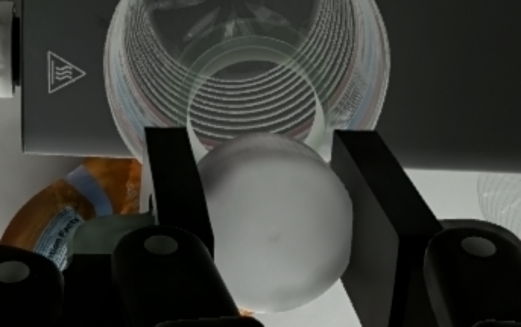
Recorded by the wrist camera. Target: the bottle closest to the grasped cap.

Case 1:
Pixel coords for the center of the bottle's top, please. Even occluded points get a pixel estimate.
[252, 111]

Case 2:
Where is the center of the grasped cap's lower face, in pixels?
[260, 212]

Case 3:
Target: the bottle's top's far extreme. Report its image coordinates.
[262, 183]

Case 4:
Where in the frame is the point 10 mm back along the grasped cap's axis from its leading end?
[271, 232]

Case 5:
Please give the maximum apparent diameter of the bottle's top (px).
153 px

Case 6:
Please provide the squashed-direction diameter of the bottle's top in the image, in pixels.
143 px

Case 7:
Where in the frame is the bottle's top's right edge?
[329, 101]

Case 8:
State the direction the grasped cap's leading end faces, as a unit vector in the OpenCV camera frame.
[-0.06, -0.17, 0.98]

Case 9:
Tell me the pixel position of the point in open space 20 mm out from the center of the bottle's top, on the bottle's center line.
[257, 142]

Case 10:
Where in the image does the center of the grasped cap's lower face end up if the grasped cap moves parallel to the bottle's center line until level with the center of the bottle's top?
[254, 169]

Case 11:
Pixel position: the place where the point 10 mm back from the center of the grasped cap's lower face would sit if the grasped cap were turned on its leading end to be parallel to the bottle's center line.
[263, 235]

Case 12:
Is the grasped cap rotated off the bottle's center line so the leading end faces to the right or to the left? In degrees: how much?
left, 8.0°

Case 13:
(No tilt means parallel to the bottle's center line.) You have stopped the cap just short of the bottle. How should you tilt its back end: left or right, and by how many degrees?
Left, 8.0°

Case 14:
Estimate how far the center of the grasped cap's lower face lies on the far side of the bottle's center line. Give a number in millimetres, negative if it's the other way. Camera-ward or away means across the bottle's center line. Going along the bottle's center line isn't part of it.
11

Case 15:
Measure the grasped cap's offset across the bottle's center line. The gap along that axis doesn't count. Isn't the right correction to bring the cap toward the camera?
Yes
